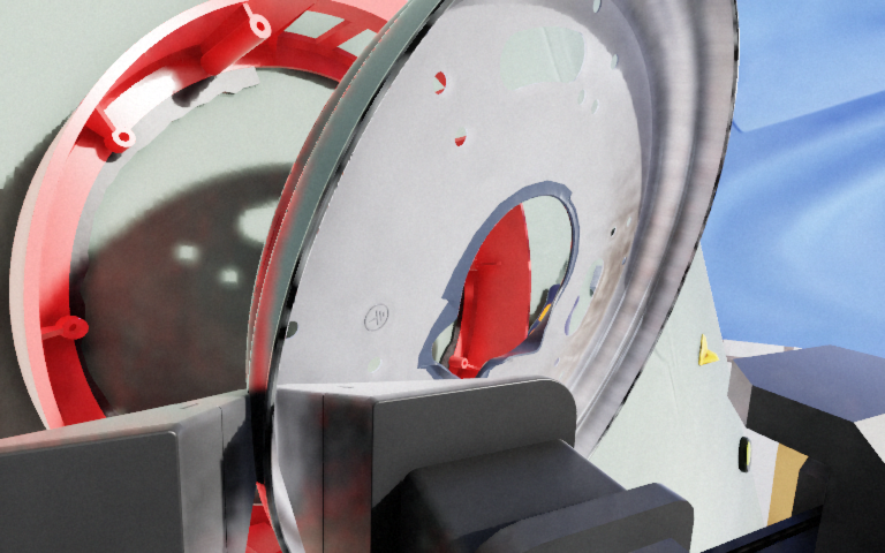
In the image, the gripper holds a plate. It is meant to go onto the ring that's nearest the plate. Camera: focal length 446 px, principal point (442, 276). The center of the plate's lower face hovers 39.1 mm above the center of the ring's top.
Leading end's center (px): (494, 279)
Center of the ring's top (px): (393, 272)
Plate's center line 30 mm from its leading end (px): (560, 311)
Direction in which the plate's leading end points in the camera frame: [-0.69, -0.36, 0.63]
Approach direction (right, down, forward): [-0.74, -0.01, 0.67]
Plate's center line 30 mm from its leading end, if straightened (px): (566, 280)
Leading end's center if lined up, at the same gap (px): (466, 272)
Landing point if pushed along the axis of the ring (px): (422, 278)
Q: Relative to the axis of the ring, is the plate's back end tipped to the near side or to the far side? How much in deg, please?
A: 0°
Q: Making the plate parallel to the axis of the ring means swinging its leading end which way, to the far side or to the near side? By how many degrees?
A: 0°
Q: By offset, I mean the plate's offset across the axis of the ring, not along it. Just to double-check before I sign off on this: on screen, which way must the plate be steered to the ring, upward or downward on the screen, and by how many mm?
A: Upward, 3 mm
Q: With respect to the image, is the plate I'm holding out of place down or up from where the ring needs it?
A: down
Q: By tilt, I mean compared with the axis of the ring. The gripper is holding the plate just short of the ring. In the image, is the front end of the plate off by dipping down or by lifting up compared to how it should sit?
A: up
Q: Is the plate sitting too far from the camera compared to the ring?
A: Yes
